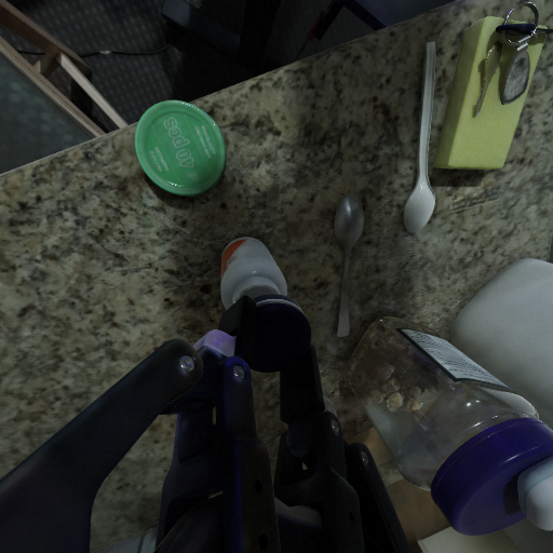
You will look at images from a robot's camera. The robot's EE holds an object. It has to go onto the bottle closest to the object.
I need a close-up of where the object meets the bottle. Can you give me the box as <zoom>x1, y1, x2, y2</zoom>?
<zoom>190, 230, 360, 400</zoom>
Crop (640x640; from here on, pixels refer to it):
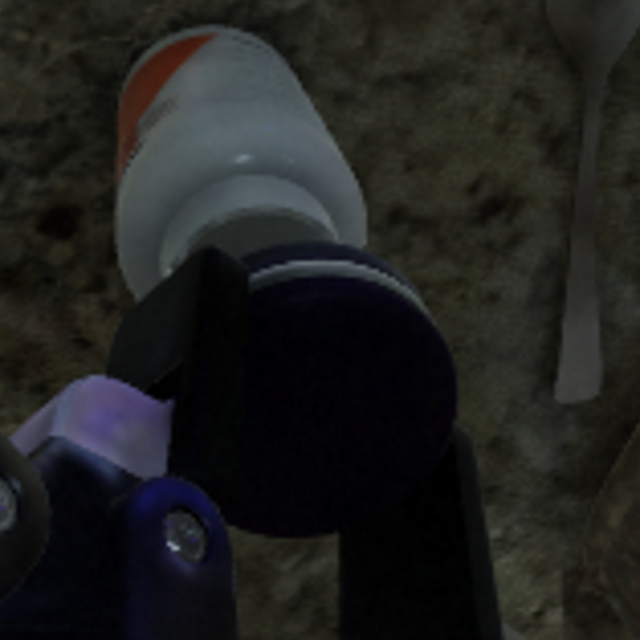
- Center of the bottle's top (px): [259, 291]
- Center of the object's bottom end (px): [298, 363]
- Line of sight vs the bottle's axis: 30°
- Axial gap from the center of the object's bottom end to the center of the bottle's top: 34.4 mm
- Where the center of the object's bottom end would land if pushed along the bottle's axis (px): [265, 256]
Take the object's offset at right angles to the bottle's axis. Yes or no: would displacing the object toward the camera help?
No
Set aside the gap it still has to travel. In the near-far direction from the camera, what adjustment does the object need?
Move it farther from the camera.
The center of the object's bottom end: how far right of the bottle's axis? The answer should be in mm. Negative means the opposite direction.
2.8
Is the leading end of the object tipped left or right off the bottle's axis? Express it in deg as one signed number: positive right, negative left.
0
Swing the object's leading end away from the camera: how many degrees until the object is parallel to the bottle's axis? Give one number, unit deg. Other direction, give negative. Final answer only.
0
